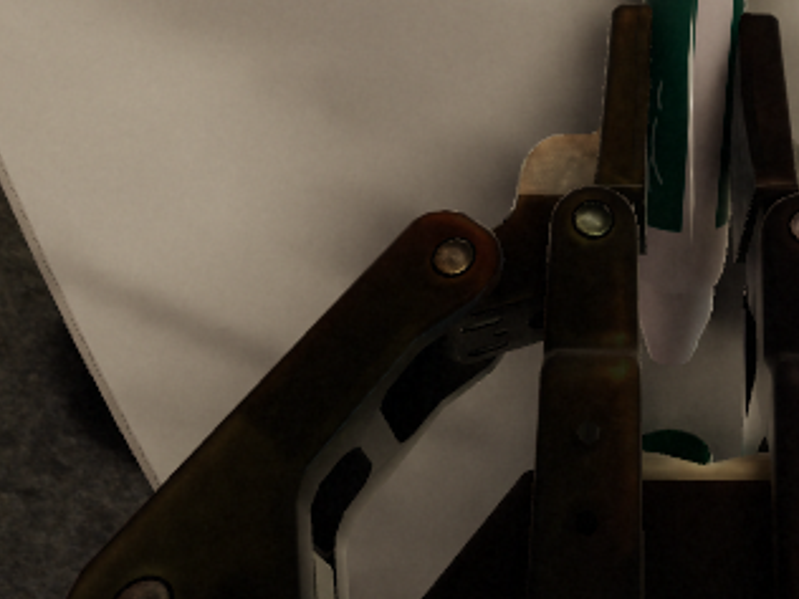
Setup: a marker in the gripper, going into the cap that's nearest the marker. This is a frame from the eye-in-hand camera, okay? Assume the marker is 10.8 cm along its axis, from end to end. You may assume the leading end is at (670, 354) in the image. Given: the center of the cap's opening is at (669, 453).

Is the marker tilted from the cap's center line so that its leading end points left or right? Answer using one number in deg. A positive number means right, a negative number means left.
-3

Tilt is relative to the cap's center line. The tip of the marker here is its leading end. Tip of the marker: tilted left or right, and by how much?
Left by 3°

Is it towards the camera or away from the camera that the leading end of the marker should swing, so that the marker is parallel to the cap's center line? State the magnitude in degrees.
1° towards

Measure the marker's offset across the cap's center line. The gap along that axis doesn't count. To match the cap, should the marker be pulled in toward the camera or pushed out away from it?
Pulled in

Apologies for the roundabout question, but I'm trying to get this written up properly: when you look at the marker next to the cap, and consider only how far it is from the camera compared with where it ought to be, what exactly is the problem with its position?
It's too far from the camera
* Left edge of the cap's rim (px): (631, 453)
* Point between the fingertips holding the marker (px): (690, 44)
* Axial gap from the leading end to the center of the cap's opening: 20.2 mm
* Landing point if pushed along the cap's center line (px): (669, 448)
